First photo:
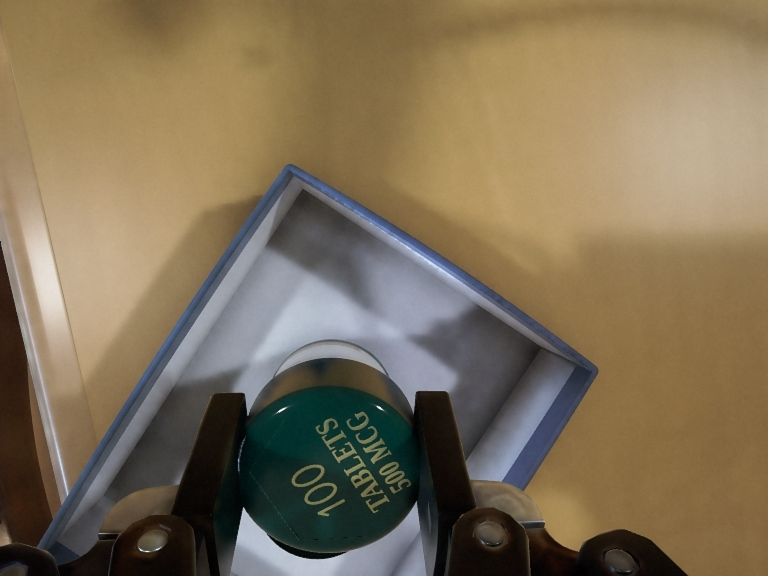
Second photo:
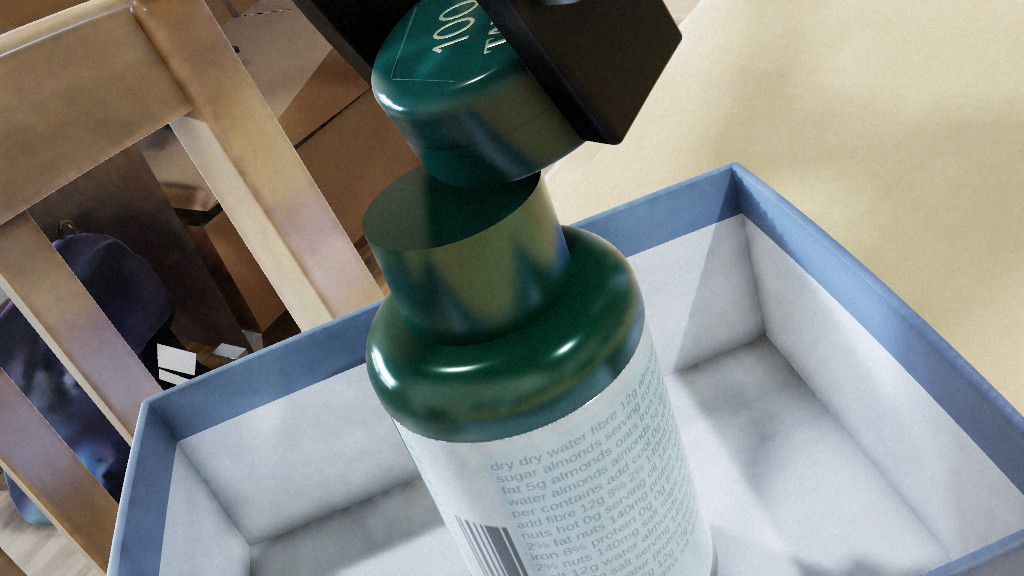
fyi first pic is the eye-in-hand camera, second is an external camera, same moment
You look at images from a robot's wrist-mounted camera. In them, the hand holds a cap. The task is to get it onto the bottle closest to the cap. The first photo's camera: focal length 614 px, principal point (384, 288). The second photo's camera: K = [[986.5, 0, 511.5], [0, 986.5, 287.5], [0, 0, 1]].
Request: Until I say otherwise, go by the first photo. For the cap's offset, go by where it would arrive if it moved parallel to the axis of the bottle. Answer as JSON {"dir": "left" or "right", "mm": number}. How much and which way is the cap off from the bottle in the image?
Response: {"dir": "right", "mm": 1.3}

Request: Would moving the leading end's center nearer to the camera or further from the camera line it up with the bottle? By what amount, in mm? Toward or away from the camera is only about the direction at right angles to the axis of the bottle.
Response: further, 18.6 mm

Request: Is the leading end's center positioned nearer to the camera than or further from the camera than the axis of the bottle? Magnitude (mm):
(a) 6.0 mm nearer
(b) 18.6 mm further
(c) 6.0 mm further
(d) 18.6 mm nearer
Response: d

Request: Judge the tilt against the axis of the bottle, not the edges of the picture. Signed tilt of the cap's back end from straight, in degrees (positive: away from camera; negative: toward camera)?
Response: +13°

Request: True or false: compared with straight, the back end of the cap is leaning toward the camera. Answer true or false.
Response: false
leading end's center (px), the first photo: (331, 433)
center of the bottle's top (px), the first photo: (318, 498)
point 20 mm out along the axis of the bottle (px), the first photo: (313, 535)
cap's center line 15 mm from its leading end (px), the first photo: (329, 469)
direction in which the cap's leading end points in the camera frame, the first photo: [-0.05, -0.28, 0.96]
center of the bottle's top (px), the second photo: (450, 194)
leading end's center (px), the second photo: (525, 104)
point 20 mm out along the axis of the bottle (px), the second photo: (407, 85)
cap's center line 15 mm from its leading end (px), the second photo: (484, 32)
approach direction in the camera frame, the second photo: [0.30, 0.78, 0.54]
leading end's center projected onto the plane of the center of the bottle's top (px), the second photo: (537, 140)
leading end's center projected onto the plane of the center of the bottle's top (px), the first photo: (332, 425)
